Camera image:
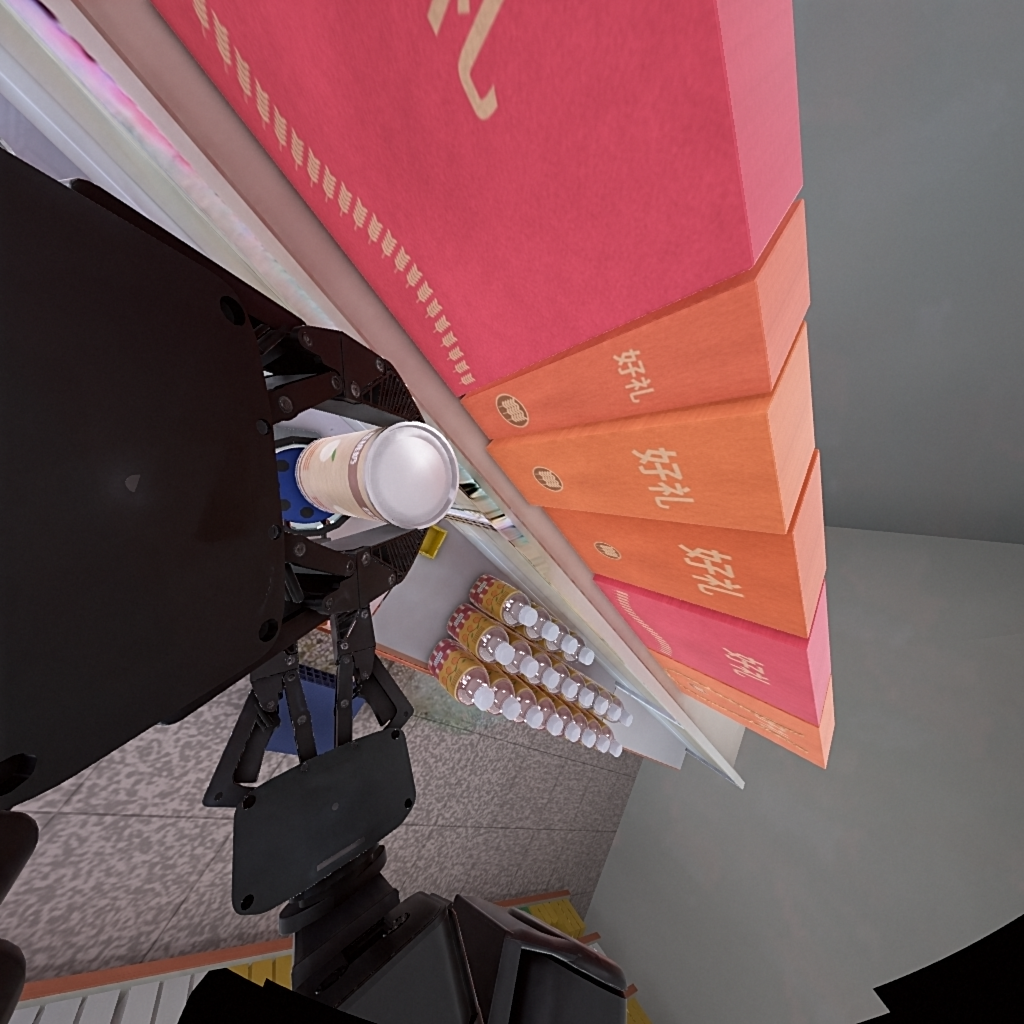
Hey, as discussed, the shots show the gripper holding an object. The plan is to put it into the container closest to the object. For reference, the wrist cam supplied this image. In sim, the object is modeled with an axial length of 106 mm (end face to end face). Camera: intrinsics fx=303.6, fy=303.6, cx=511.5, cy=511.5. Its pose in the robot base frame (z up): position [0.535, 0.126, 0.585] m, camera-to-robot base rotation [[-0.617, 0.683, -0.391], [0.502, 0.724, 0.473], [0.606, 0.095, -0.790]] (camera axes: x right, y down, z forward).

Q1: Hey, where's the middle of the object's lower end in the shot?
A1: x=340, y=475
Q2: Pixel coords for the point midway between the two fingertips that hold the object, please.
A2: x=411, y=476
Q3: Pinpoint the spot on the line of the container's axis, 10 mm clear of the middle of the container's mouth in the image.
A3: x=307, y=488
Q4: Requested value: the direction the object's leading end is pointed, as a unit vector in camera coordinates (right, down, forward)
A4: [-0.78, -0.08, 0.62]
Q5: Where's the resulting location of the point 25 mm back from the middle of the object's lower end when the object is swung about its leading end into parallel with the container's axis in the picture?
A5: x=346, y=475
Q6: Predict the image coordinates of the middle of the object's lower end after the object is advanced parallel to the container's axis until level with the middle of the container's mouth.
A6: x=339, y=475
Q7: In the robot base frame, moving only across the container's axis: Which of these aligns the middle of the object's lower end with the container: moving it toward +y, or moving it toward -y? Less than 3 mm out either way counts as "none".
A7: -y
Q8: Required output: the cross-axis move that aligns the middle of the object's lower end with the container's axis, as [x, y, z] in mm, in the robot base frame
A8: [23.8, -7.2, 0.0]
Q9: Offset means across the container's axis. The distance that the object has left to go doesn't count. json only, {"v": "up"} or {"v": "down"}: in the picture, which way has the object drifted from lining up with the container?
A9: {"v": "up"}
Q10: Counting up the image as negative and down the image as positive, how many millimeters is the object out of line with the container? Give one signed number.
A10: -9.4 mm
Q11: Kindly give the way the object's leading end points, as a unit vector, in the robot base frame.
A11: [0.18, -0.15, -0.97]
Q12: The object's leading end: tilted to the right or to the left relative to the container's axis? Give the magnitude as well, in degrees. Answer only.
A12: 13.6° left
